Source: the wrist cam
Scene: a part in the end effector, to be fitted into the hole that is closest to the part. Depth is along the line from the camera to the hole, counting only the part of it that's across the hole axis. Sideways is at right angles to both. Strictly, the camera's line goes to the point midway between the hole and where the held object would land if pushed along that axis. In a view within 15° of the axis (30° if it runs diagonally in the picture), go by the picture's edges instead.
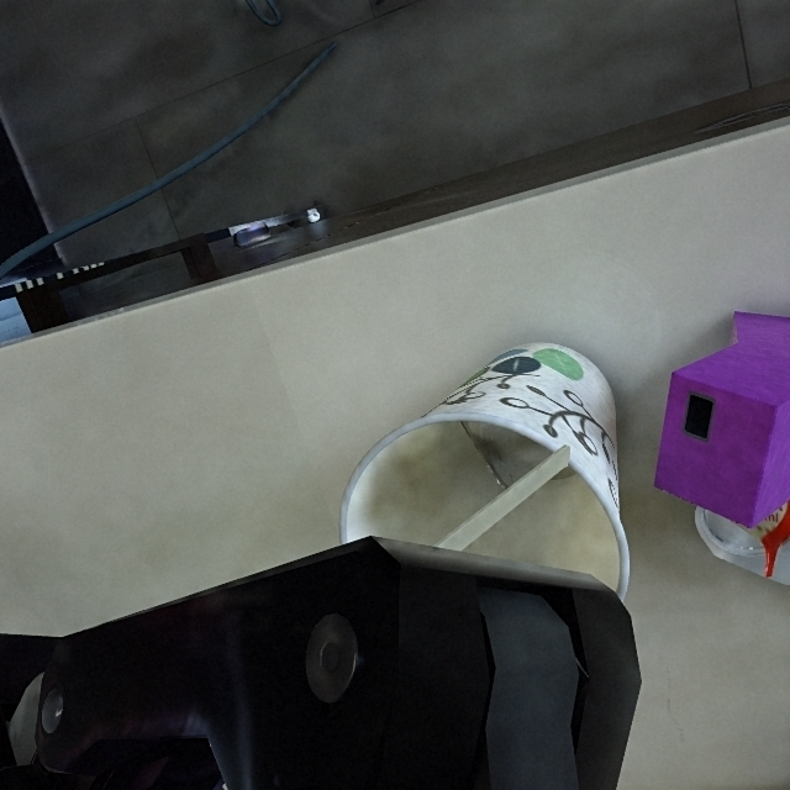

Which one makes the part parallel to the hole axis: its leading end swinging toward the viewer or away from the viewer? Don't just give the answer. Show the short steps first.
If it were straight, the part would be seen about 43° from end-on
It's seen about 37° from end-on
Its tail end leans 43 - 37 = 6° toward the viewer, so its leading end points away from the viewer
Final answer: toward

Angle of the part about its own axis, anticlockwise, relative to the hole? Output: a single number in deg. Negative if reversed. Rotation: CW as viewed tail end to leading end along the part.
1

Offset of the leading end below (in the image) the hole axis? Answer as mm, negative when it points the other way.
-7.3

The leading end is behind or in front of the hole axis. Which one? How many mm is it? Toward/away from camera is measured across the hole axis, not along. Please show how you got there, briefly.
Leading end at (568, 452), hole at (698, 416)
Gap along the axis ≈ 48.9 mm
Pushed straight in, it lands at (669, 403)
Its miss has a component of 18.9 px away from the viewer
Scale that way ≈ 2.88 px/mm
Offset = 18.9 / 2.88 = 6.6 mm
Final answer: behind, 6.6 mm
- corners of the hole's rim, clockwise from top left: (690, 394), (713, 401), (706, 439), (684, 430)
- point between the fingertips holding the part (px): (15, 675)
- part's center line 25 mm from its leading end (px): (519, 491)
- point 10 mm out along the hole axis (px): (680, 426)
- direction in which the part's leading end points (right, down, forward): [0.63, -0.32, 0.71]
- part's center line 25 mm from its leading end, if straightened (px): (505, 483)
